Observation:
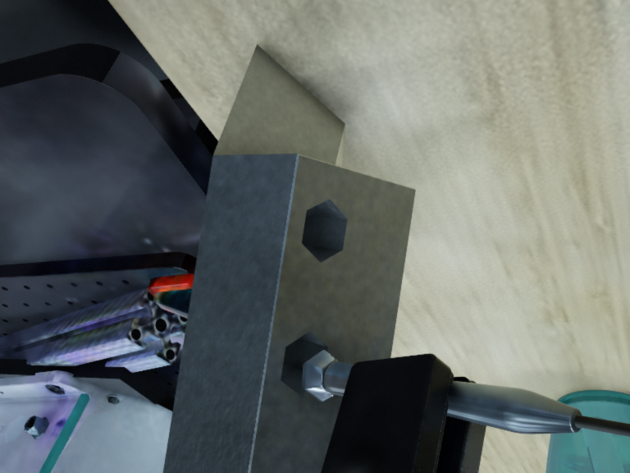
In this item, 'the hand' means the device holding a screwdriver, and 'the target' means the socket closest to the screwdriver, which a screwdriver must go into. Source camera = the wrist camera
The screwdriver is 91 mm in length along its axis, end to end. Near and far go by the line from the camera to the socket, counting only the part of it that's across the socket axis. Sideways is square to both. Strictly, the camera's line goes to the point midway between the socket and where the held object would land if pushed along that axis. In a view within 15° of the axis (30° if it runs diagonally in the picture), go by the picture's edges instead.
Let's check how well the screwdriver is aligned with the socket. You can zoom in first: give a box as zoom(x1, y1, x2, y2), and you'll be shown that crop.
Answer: zoom(230, 300, 360, 430)
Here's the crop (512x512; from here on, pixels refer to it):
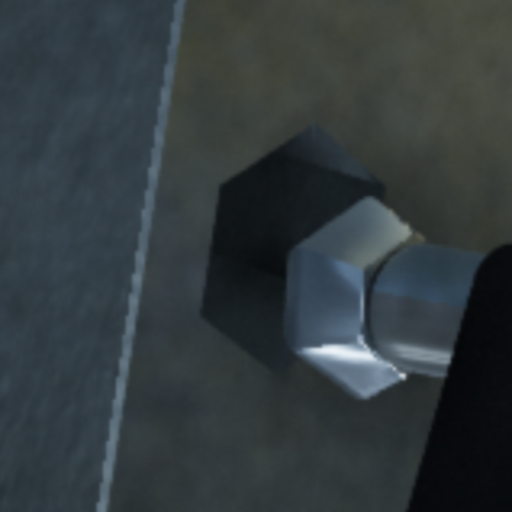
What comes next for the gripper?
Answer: Tilt the screwdriver's back end 6 degrees toward the bottom of the picture and 8 degrees to the far side, pivoting on its leading end. Move the screwdriver 1.7 mm toward the top of the picture and 2.3 mm to the far side. Then slide it straight in.
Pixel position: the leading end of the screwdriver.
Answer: [334, 292]
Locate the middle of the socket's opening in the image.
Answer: [296, 249]
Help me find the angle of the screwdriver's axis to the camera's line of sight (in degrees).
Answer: 39
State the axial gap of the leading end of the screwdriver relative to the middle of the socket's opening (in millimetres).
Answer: 6.7
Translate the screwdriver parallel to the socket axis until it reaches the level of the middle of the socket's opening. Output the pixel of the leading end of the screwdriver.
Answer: [263, 266]
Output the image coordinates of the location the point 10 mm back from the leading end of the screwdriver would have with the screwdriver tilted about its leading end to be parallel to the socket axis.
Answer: [449, 333]
